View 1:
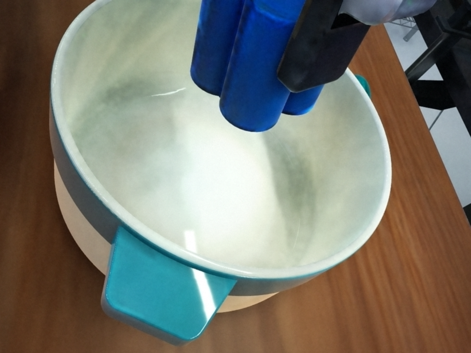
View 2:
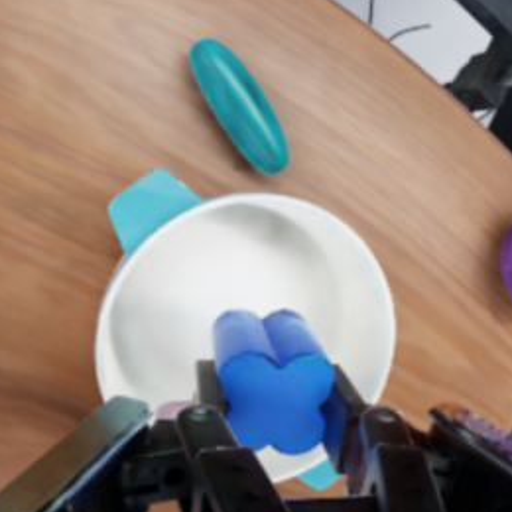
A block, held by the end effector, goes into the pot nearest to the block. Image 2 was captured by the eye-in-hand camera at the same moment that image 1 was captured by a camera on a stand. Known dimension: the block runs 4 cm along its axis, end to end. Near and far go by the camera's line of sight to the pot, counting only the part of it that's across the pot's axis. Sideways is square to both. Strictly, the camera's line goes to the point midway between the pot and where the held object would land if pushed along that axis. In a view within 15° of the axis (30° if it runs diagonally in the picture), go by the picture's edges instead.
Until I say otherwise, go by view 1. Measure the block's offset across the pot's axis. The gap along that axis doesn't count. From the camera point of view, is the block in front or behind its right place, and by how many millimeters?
Behind, 3.0 mm
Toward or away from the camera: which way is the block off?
Away from the camera
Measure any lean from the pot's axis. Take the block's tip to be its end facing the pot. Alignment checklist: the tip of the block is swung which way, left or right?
right
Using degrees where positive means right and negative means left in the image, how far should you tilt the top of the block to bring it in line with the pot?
10°
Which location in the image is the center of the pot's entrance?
(243, 102)
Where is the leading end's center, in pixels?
(253, 85)
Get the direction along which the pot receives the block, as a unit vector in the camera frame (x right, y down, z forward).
[-0.37, 0.50, 0.79]
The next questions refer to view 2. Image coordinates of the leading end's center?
(258, 354)
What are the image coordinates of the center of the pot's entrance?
(257, 355)
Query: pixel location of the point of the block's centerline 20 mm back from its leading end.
(265, 377)
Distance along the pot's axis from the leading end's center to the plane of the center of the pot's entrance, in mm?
5.9 mm
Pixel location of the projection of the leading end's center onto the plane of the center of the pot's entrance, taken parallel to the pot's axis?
(254, 349)
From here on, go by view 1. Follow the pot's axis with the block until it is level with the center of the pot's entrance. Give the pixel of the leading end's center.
(246, 97)
